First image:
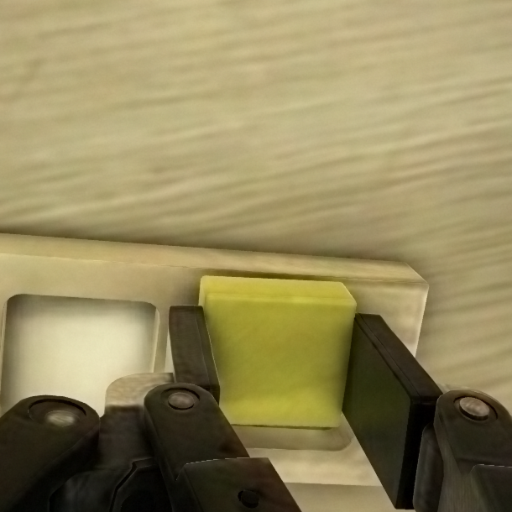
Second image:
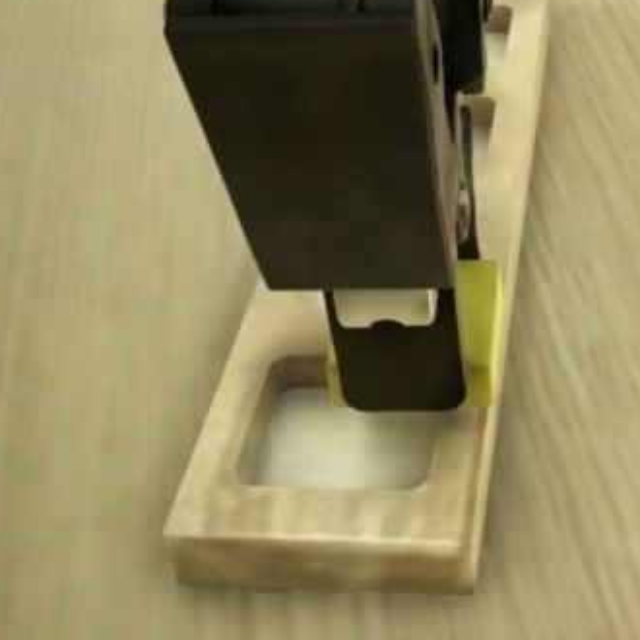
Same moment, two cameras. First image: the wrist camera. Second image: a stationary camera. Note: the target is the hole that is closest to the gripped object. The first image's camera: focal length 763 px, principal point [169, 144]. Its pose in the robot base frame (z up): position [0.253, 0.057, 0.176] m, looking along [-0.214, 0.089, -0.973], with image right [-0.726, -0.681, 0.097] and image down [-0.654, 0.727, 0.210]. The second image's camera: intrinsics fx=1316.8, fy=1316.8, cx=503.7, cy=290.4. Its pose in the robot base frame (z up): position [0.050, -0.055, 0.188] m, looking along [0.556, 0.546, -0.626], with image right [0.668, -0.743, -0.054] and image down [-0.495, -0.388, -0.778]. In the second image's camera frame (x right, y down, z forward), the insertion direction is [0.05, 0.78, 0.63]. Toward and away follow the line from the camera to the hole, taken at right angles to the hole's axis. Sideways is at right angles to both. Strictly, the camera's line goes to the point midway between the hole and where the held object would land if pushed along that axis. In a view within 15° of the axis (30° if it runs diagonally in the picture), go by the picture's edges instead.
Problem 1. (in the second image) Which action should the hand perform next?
Roll the gripped object 2 degrees clockwise, as seen from its tail end. Shift the gripped object 16 mm left and 6 mm closer to the camera. Then push it straight in.
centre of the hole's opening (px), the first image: [291, 381]
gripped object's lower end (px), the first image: [265, 339]
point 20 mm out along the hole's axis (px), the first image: [314, 430]
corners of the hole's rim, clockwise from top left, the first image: [227, 306], [375, 315], [350, 452], [208, 446]
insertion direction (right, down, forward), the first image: [-0.10, -0.21, 0.97]
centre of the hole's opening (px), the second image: [344, 418]
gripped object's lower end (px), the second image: [422, 353]
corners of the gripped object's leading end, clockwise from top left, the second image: [357, 303], [503, 302], [494, 409], [332, 410]
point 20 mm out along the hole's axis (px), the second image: [330, 338]
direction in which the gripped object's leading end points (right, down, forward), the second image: [0.06, 0.80, 0.60]
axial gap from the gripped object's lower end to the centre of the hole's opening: 8 mm
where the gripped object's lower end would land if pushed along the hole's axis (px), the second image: [425, 383]
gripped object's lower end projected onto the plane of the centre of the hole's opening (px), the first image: [258, 323]
